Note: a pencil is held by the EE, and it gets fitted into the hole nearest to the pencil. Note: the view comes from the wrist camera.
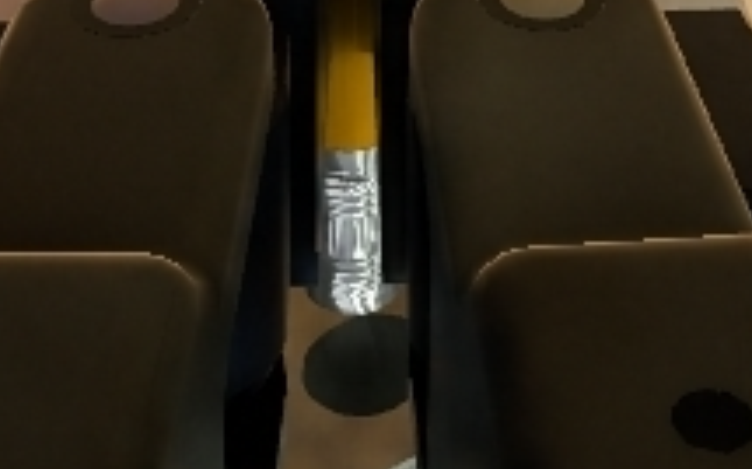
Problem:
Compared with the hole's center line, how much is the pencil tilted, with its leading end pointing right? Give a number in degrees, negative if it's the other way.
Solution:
-11

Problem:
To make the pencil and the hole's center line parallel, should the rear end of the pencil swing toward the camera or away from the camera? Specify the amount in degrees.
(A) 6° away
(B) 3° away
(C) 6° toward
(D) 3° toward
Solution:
C

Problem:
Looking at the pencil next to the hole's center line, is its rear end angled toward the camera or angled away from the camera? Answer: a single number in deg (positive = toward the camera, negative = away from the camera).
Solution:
-6

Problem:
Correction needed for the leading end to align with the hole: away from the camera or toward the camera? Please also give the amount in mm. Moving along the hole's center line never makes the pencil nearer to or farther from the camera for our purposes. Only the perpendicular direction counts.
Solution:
toward, 3.8 mm

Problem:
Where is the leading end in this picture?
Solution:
(352, 287)

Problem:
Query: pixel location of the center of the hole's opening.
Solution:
(367, 362)

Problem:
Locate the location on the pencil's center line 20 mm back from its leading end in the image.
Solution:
(348, 73)

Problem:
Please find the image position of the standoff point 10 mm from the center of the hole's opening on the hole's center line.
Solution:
(344, 277)

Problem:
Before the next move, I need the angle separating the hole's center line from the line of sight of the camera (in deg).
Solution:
41°

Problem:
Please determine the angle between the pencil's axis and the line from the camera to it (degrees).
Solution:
51°

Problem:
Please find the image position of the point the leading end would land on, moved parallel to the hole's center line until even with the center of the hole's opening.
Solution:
(363, 327)
